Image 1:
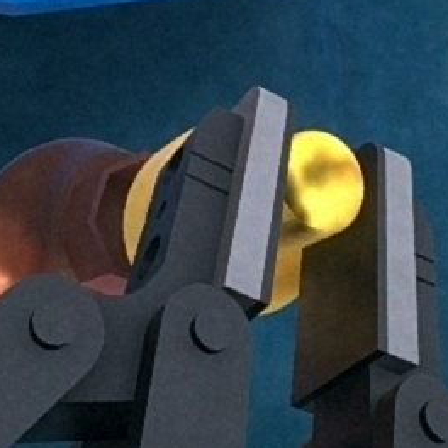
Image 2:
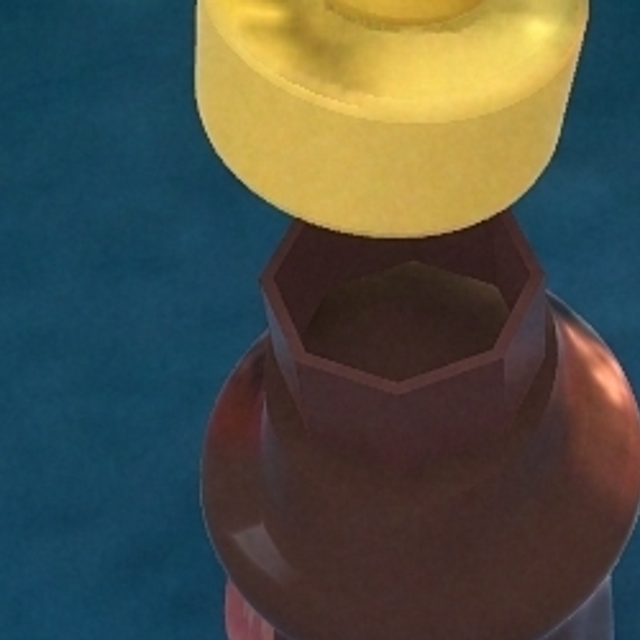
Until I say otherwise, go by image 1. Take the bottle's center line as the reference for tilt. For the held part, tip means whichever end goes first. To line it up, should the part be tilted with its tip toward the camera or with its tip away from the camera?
Tilt it 10° with its tip toward the camera.
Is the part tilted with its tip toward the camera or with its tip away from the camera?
It's tilted 10° with its tip away from the camera.
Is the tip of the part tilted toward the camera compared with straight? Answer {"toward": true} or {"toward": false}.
{"toward": false}
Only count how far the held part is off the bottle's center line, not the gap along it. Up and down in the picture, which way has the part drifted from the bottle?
Down
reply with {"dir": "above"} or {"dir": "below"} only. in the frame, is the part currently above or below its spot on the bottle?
{"dir": "below"}
